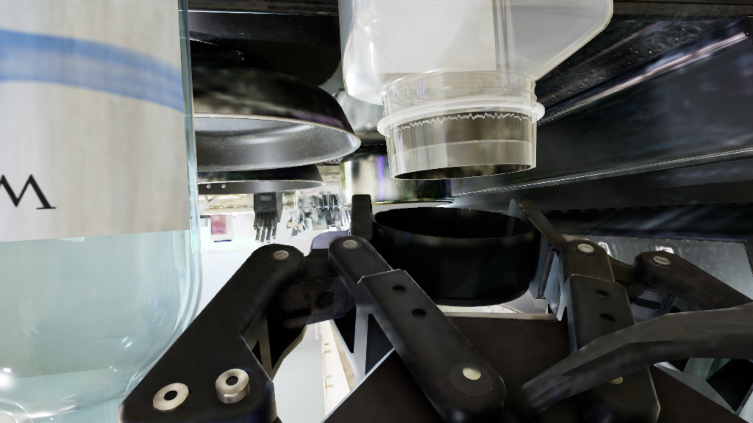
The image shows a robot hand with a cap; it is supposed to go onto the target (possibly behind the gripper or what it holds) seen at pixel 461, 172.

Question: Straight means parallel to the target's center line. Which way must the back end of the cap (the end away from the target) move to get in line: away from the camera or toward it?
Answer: Toward it
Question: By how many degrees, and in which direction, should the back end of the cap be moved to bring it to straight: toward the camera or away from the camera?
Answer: 10°, toward the camera
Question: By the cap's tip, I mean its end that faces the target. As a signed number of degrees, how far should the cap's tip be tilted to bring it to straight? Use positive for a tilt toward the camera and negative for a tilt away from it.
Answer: -10°
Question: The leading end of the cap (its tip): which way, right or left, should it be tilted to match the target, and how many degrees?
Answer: Left, 7°
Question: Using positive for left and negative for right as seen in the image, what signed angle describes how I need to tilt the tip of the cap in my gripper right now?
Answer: 7°
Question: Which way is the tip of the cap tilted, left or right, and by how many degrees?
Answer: Right, 7 degrees
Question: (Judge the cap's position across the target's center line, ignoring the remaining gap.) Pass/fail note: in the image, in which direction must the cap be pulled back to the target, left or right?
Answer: Right
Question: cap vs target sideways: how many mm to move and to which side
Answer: 4.7 mm, right
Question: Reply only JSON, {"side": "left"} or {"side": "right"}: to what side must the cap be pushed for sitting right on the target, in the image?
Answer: {"side": "right"}
